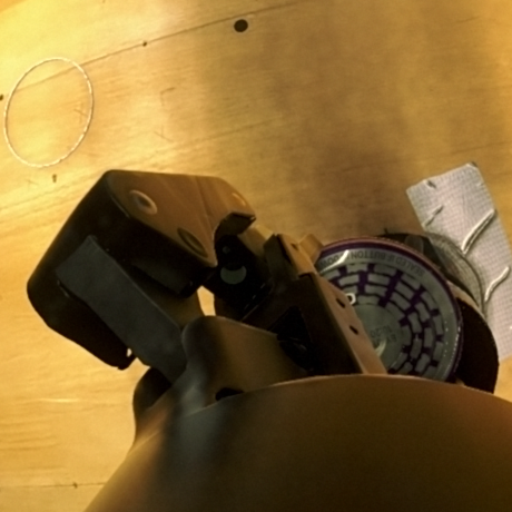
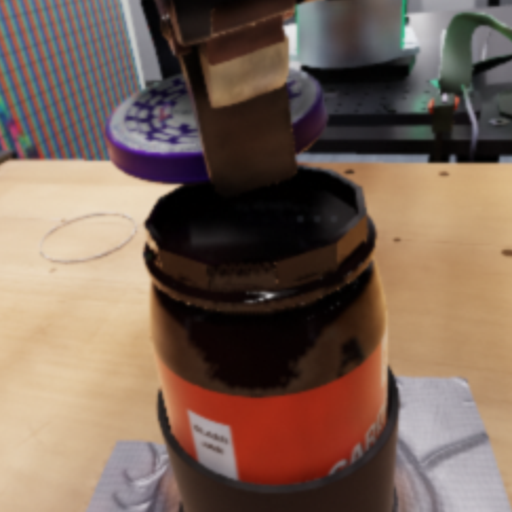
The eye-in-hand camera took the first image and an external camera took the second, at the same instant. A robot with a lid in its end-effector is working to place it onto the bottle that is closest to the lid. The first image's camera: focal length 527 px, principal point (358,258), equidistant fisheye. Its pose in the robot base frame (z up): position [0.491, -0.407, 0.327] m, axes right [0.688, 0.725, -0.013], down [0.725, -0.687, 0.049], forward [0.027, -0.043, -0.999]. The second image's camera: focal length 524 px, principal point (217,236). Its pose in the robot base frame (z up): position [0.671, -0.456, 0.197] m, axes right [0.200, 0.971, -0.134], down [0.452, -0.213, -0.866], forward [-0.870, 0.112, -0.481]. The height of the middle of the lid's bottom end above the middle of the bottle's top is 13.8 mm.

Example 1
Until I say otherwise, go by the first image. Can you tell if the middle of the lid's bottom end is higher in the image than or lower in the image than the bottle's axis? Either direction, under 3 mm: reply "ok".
higher
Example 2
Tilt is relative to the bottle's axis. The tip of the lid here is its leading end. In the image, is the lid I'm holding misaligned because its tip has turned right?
No
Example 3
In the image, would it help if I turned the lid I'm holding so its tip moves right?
Yes
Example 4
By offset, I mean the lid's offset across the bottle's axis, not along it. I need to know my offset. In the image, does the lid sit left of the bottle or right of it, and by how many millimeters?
Left of it, 22 mm
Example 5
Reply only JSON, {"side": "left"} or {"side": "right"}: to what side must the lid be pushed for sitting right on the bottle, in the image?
{"side": "right"}
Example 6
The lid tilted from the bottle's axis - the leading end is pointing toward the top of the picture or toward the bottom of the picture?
up
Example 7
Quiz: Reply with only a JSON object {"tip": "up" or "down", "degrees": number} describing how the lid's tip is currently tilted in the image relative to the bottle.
{"tip": "up", "degrees": 6}
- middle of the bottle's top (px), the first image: (421,375)
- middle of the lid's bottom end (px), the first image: (364,333)
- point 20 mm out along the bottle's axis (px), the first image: (427,391)
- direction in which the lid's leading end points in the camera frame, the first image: [-0.02, -0.15, 0.99]
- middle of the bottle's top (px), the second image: (253,205)
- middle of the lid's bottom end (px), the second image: (216,129)
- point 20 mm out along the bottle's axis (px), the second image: (245,134)
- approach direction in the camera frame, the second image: [0.13, 0.87, 0.48]
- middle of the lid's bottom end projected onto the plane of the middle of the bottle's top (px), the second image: (222,170)
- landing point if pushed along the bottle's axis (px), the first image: (364,326)
